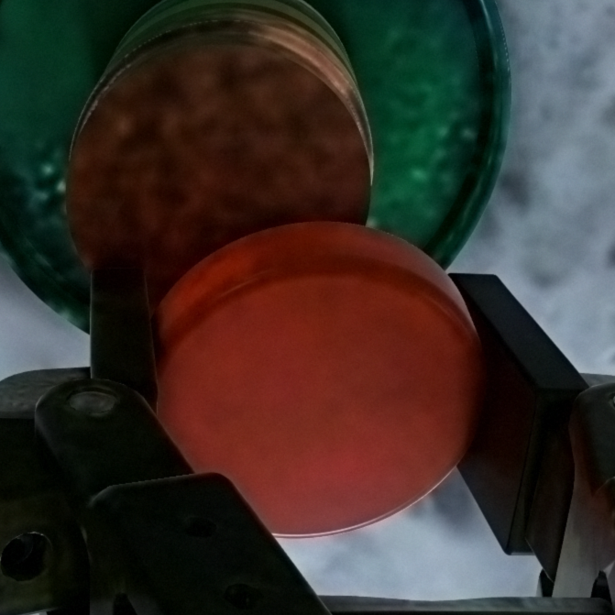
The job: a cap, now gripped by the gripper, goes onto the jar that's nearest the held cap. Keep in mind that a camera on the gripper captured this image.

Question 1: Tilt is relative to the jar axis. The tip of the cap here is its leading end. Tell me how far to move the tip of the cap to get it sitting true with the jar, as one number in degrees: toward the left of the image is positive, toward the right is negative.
-4°
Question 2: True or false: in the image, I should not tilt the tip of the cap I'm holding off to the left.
True
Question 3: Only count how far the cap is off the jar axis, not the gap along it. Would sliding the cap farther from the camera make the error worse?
Yes
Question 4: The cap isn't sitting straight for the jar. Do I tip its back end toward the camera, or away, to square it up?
Toward
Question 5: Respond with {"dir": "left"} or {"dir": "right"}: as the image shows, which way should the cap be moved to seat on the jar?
{"dir": "left"}
